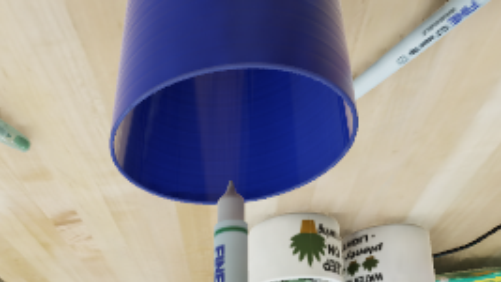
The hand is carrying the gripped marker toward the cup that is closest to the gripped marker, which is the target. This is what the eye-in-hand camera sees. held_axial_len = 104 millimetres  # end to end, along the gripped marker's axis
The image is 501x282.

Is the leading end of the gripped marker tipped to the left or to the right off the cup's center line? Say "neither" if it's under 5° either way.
neither

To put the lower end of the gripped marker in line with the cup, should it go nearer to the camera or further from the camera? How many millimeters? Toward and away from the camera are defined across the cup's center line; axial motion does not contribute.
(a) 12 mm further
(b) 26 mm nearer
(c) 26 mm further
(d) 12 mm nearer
a

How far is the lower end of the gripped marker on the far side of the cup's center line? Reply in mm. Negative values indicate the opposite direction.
-12

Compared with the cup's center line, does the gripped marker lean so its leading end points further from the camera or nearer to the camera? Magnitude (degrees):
0.0°
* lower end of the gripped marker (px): [230, 180]
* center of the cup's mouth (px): [228, 149]
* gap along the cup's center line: 17 mm
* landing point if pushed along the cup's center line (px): [230, 129]
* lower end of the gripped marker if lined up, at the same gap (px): [229, 198]
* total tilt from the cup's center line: 0.2°
